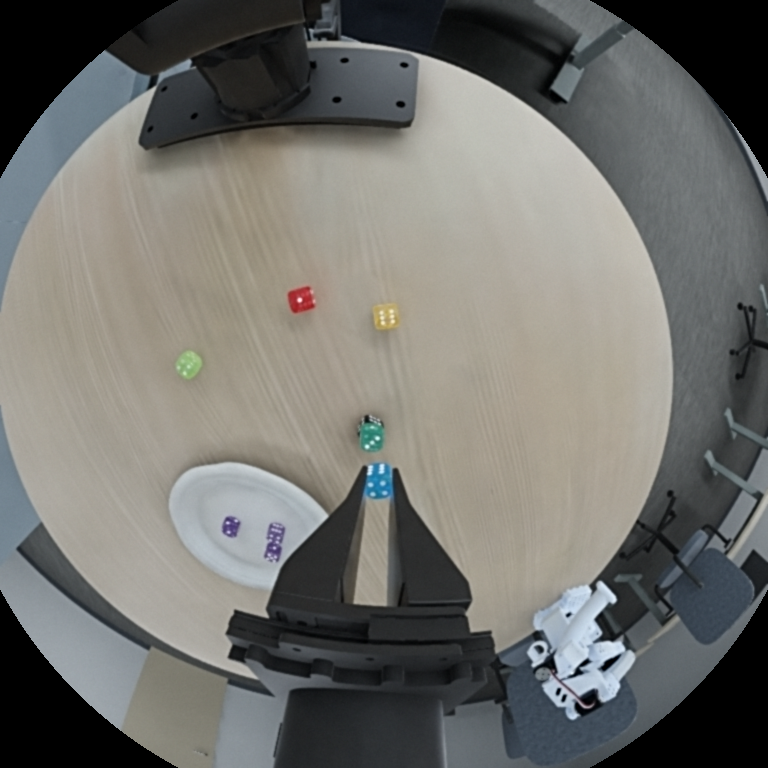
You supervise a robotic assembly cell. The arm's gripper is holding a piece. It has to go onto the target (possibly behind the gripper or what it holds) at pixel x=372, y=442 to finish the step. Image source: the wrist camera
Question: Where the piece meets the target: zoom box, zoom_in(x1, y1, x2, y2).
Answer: zoom_in(330, 410, 430, 510)
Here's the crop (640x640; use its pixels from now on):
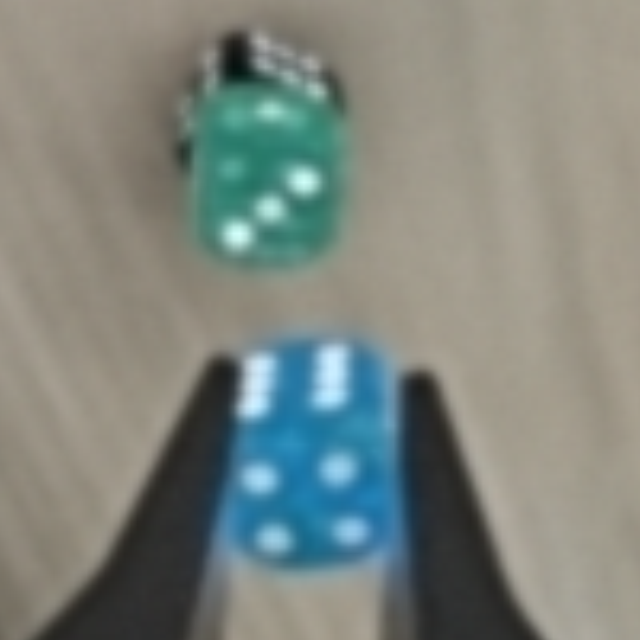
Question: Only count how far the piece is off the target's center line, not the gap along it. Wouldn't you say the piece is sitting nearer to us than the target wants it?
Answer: No
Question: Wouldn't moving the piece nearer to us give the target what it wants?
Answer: Yes
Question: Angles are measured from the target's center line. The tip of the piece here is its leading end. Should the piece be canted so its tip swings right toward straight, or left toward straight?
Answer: Left
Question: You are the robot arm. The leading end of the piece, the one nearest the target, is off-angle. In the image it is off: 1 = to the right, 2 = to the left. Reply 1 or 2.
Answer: 1
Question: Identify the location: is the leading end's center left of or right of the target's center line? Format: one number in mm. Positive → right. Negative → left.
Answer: 2
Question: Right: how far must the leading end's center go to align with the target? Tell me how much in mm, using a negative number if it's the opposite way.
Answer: -2
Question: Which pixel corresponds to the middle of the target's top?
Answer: (270, 208)
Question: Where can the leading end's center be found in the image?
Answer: (313, 404)
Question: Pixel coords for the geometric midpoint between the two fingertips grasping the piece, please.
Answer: (327, 423)
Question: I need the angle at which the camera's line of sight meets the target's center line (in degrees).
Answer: 28
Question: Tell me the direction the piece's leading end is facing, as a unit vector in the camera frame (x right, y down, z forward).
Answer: [0.03, -0.29, 0.96]
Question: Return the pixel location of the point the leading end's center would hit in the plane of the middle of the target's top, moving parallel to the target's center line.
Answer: (290, 230)
